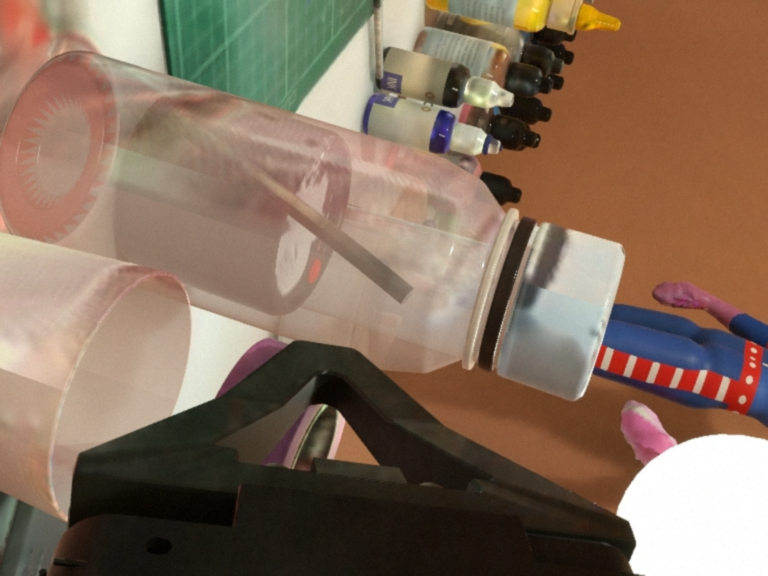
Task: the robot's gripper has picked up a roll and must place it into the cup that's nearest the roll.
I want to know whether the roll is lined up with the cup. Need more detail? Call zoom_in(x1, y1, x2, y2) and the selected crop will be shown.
zoom_in(0, 126, 450, 576)
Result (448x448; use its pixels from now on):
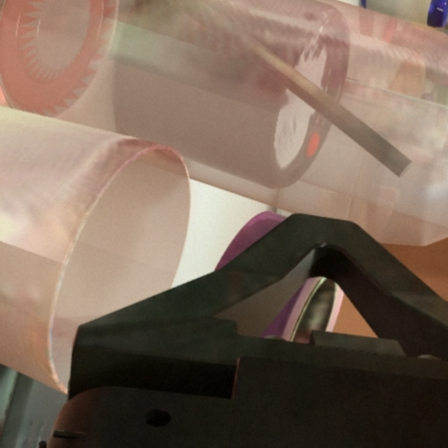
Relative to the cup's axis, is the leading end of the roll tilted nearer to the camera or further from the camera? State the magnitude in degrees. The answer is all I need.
Further, 1 deg
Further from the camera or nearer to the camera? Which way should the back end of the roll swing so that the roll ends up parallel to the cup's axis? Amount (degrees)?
Further, 1 deg
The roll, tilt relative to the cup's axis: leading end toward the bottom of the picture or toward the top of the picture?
Up
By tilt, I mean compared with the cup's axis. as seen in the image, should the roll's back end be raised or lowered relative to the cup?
it should be raised.
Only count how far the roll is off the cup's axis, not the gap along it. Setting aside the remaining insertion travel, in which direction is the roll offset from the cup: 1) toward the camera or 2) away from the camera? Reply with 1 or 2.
2
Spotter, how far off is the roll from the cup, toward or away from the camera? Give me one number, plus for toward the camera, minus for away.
-2.3 mm
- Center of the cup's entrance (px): (128, 270)
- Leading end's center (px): (234, 307)
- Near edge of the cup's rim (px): (71, 250)
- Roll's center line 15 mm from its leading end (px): (300, 332)
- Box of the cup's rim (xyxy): [52, 149, 189, 392]
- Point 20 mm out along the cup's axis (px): (214, 299)
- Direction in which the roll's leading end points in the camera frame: [-0.93, -0.31, 0.21]
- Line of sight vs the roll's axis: 72 deg
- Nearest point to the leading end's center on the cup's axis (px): (231, 305)
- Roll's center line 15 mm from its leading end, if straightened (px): (301, 330)
